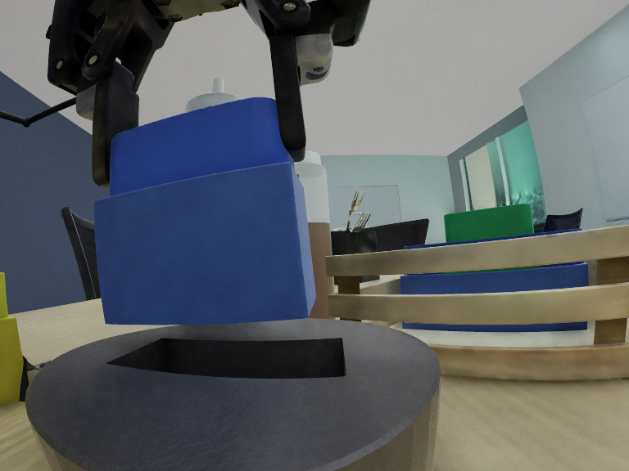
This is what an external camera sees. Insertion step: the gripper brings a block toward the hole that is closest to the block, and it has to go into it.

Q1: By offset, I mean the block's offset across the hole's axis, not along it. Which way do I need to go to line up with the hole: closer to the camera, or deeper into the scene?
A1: Closer to the camera.
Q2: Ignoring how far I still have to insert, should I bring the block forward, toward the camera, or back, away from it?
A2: I should bring it forward.
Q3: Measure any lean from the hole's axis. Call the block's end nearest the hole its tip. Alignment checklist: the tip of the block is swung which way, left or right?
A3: right
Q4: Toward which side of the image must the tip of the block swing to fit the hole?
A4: Left
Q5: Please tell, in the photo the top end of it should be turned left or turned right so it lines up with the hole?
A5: right
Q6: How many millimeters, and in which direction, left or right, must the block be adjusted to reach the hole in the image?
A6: 3.6 mm, right
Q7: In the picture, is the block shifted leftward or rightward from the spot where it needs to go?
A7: It's shifted leftward.
